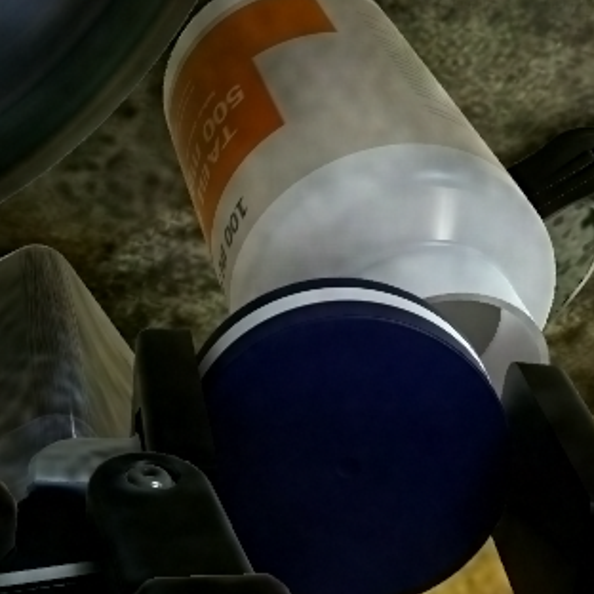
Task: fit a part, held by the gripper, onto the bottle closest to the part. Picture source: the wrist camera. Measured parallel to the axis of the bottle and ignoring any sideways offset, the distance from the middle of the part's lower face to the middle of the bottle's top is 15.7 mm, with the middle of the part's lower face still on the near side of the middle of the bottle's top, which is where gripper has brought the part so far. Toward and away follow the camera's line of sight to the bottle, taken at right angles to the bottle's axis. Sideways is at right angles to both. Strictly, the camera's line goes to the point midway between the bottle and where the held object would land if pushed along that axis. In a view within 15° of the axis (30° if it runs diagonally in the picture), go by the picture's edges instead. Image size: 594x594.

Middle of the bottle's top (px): (438, 384)
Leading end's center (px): (332, 423)
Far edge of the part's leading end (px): (393, 550)
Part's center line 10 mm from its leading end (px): (343, 456)
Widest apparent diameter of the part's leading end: 316 px
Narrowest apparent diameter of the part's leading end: 284 px
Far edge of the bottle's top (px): (470, 458)
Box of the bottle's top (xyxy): [328, 292, 548, 468]
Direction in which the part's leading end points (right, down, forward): [0.10, -0.27, 0.96]
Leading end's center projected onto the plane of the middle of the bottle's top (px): (304, 351)
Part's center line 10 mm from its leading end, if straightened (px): (353, 475)
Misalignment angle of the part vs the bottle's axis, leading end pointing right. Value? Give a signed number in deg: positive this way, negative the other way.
0
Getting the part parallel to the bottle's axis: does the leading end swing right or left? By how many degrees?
0 degrees
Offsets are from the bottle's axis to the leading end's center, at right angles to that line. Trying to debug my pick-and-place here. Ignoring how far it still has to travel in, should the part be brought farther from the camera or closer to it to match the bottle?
Farther
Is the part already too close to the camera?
Yes
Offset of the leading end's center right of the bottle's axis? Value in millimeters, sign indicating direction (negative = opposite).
-15.0
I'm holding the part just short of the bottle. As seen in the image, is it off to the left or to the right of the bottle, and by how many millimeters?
To the left, 15.0 mm
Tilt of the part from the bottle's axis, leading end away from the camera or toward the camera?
Away
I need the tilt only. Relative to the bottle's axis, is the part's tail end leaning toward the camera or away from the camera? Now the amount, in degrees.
Toward, 18 degrees
